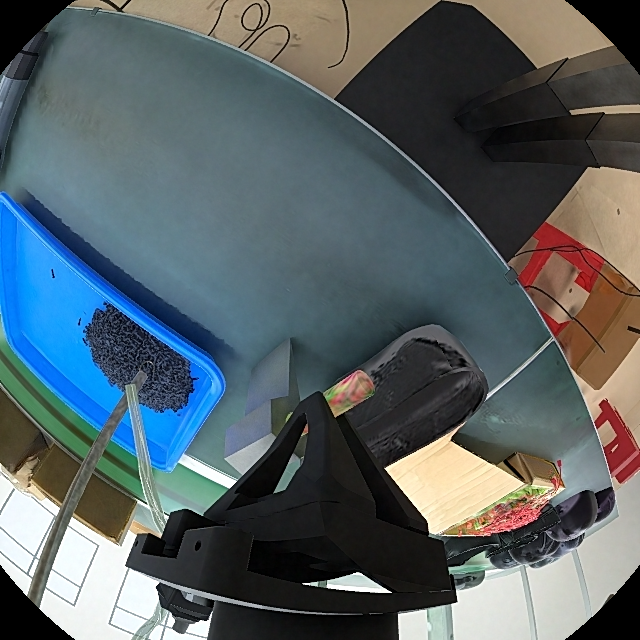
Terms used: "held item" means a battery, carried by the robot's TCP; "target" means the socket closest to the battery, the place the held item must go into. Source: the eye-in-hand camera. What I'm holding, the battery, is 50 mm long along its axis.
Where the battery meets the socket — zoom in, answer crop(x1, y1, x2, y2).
crop(230, 380, 340, 490)
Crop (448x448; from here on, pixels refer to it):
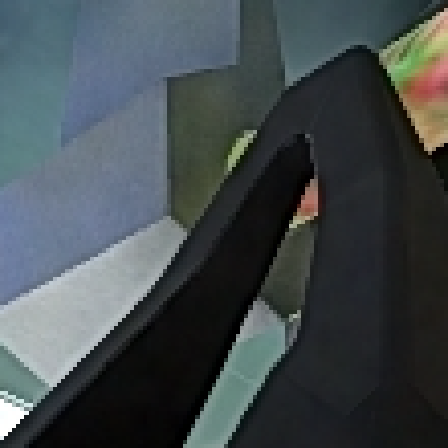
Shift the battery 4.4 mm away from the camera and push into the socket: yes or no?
No. Tilt the battery's rear end 3° toward the camera, pivoting on its leading end. Then make that move, and guide it straight in.
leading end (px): [261, 187]
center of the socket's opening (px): [271, 182]
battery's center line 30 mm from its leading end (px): [429, 87]
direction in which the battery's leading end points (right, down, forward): [-0.73, 0.59, 0.35]
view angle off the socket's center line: 50°
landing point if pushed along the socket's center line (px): [253, 191]
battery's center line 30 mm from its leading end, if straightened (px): [424, 91]
